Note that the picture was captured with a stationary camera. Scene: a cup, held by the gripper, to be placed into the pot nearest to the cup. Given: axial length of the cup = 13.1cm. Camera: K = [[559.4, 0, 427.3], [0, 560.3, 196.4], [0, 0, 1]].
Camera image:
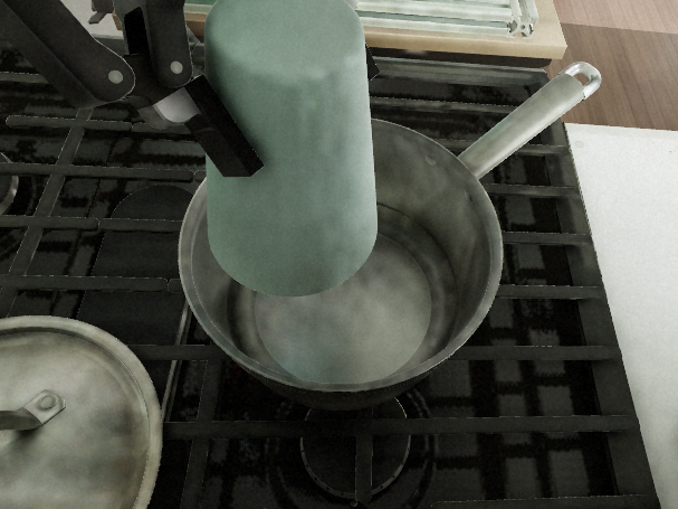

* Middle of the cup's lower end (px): [294, 222]
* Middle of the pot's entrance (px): [348, 232]
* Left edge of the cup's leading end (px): [207, 224]
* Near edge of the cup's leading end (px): [294, 298]
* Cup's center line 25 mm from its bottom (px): [293, 195]
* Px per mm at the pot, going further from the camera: 1.4
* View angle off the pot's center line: 33°
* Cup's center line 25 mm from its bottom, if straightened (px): [291, 194]
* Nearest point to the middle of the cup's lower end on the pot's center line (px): [349, 201]
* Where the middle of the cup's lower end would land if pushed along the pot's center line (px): [297, 252]
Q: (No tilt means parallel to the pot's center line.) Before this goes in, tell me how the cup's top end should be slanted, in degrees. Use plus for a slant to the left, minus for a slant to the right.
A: +2°
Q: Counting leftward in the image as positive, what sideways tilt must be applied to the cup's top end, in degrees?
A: 2°
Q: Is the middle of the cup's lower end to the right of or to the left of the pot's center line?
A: Left
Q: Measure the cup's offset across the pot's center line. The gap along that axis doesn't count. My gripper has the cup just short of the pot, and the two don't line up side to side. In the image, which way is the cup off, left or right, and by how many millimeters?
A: Left, 30 mm
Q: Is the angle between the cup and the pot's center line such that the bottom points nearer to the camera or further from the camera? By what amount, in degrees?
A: 1° further
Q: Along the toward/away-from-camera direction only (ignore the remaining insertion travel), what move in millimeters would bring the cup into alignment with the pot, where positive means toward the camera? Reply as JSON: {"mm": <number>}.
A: {"mm": -13}
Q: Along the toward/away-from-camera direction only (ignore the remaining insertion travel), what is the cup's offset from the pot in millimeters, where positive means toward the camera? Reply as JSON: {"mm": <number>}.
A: {"mm": 13}
